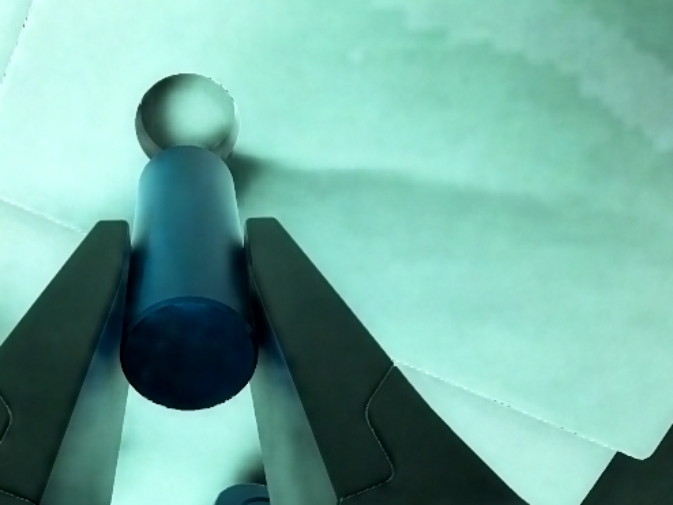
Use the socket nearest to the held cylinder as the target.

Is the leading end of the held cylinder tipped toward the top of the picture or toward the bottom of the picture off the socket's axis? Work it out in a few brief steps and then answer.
Leading end at x=186, y=189
30 mm back along its center line: x=187, y=277
If it were straight, that would be at x=185, y=247
The difference has a component of 30.3 px toward the bottom of the picture
At about 7.17 px/mm, that's 30.3 / 7.17 = 4.2 mm
Its rear end leans asin(4.2 / 30) = 8° that way, so its leading end points toward the top of the picture
=> Up

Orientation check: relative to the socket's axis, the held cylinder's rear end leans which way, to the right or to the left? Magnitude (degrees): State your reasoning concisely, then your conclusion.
Leading end at x=186, y=189
30 mm back along its center line: x=187, y=277
If it were straight, that would be at x=185, y=247
The difference has a component of 2.9 px to the right
At about 7.62 px/mm, that's 2.9 / 7.62 = 0.4 mm
Its rear end leans asin(0.4 / 30) = 1° that way, so its leading end points to the left
=> Right, 1°

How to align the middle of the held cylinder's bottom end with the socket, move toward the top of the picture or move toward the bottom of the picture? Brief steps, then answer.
Leading end at x=186, y=189, socket at x=187, y=124
Gap along the axis ≈ 1.6 mm
Pushed straight in, it lands at x=186, y=186
Its miss has a component of 62.4 px toward the bottom of the picture
Scale that way ≈ 5.92 px/mm
Offset = 62.4 / 5.92 = 10.5 mm
=> Up

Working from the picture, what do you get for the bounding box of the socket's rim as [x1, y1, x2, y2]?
[135, 73, 238, 174]

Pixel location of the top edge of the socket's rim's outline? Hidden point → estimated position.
x=187, y=72

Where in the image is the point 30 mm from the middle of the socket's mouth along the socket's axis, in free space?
x=186, y=165

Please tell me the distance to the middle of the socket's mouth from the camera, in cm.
13.7 cm

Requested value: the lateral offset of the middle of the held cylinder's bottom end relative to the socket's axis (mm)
10.5 mm
